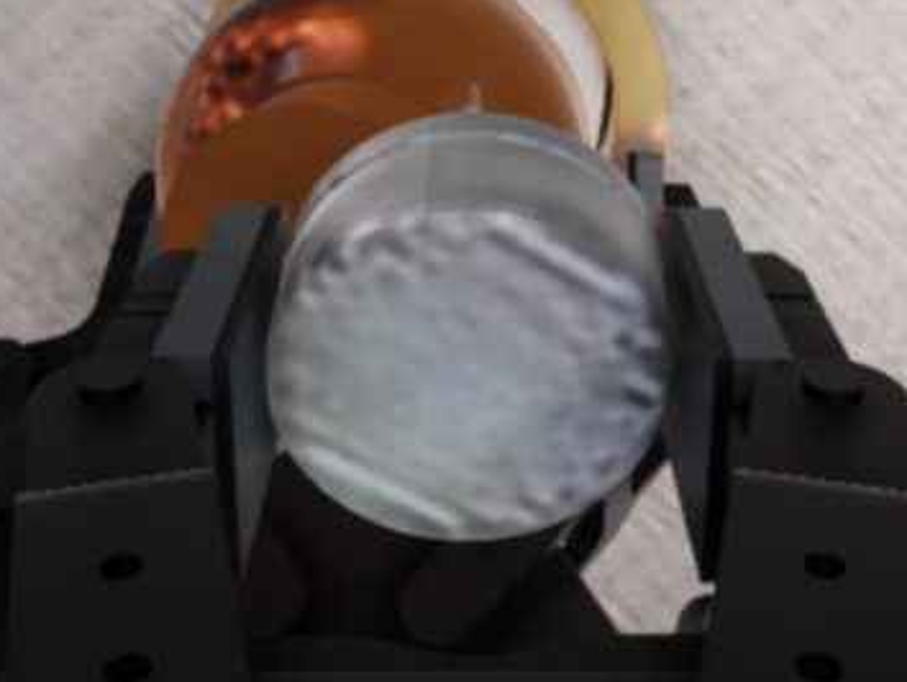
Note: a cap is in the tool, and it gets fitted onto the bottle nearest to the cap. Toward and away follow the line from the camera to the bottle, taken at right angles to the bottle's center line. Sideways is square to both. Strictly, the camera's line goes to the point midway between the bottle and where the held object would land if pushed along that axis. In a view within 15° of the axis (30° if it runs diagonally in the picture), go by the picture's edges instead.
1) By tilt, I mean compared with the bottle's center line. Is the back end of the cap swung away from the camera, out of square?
Yes
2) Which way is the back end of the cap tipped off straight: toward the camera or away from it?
The back end is tipped away from the camera.
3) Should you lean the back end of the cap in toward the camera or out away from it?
toward
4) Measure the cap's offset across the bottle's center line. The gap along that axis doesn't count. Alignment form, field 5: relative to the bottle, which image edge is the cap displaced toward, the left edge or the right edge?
Right edge
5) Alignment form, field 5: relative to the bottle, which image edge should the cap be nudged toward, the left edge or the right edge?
Left edge
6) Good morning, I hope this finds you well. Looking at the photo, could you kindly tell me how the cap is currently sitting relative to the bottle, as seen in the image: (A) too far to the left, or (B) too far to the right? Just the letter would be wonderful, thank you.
B
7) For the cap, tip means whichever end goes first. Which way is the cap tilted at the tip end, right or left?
Left
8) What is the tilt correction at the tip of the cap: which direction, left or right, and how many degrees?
Right, 13°
